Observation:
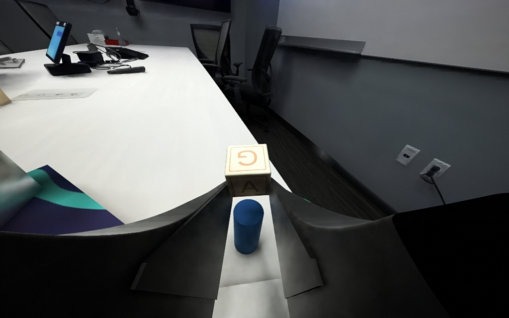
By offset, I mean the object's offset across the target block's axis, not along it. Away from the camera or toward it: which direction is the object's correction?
Toward the camera.
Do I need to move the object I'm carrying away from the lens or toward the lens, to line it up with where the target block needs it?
I need to move it toward the lens.
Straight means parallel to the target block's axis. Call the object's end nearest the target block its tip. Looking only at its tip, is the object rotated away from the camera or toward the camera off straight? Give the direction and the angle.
Away from the camera, 10°
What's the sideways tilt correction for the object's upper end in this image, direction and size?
Right, 5°
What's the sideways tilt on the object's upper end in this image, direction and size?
Left, 5°
